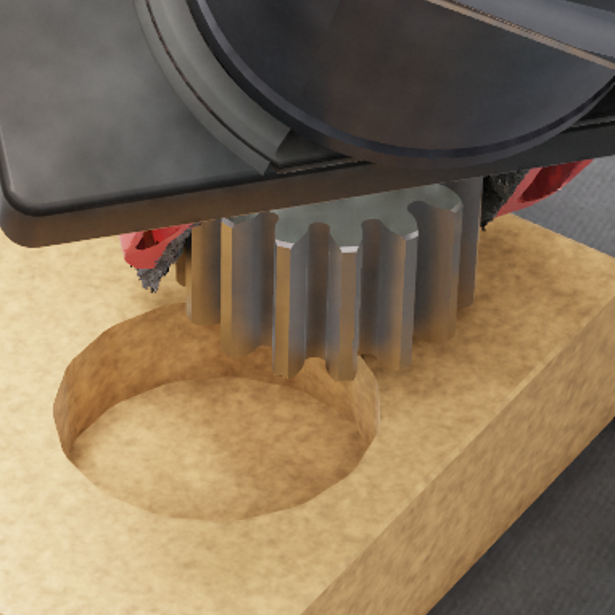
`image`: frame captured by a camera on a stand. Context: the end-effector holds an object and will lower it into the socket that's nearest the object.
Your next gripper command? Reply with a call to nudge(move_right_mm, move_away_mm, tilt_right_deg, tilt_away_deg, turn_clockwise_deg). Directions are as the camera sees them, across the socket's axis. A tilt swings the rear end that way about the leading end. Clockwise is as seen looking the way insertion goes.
nudge(-15.7, -17.6, -2, 2, 0)
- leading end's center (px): x=325, y=279
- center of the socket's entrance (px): x=216, y=406
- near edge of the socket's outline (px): x=217, y=521
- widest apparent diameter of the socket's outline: 326 px
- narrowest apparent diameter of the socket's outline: 220 px
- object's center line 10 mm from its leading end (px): x=327, y=227
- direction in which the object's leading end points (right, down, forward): [0.03, 0.74, 0.68]
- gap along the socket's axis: 8 mm
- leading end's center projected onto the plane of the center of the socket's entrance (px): x=326, y=321
